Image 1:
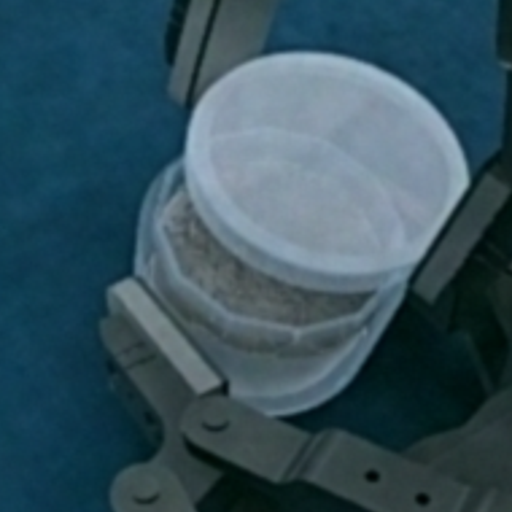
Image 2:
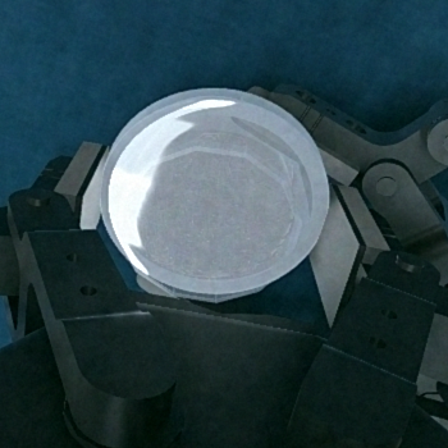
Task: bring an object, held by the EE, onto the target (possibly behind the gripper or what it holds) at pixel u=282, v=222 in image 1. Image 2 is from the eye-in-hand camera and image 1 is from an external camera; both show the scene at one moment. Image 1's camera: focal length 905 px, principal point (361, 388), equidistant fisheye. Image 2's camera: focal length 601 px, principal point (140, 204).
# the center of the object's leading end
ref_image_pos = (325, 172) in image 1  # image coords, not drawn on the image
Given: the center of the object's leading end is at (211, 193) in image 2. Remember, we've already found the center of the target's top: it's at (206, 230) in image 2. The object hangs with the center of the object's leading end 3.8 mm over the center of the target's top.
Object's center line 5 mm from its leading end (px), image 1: (330, 158)
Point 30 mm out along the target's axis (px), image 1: (316, 125)
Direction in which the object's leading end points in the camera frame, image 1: [-0.26, 0.42, 0.87]
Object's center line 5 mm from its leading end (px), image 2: (211, 202)
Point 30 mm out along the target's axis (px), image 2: (202, 295)
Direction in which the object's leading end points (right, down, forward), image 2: [0.13, -0.52, 0.84]
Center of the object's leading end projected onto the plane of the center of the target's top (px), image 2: (212, 186)
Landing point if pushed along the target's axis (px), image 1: (320, 183)
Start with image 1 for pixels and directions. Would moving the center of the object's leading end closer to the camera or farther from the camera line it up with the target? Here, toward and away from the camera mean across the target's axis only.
Closer
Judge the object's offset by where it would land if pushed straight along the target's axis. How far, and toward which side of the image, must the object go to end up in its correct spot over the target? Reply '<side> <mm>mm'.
left 4.8mm
